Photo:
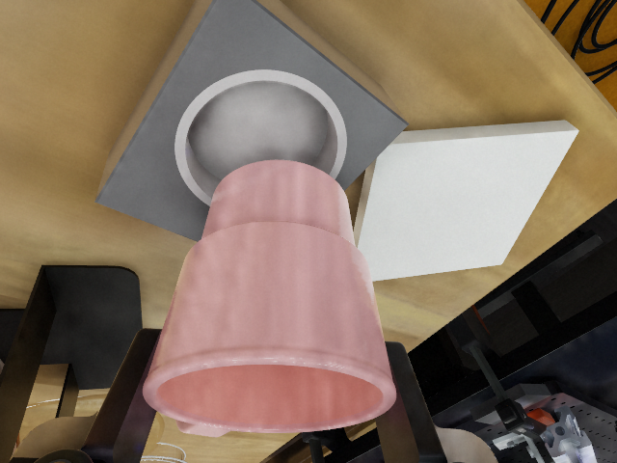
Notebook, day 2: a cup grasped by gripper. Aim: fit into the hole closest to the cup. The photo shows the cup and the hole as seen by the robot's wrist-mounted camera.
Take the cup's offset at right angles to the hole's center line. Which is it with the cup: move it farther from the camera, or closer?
Move it closer to the camera, 15.6 mm.

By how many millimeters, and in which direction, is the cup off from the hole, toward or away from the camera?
15.6 mm away from the camera

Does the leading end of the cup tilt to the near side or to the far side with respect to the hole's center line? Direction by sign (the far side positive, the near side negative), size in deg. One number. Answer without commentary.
-8

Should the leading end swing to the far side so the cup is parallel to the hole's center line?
yes

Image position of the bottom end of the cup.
[280, 208]

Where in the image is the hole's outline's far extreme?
[276, 210]

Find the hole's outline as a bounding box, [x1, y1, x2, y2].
[185, 80, 337, 212]

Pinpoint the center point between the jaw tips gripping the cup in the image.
[273, 348]

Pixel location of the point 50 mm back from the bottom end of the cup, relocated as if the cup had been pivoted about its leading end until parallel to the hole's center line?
[307, 329]

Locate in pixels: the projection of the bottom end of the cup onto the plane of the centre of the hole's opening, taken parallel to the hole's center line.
[276, 189]
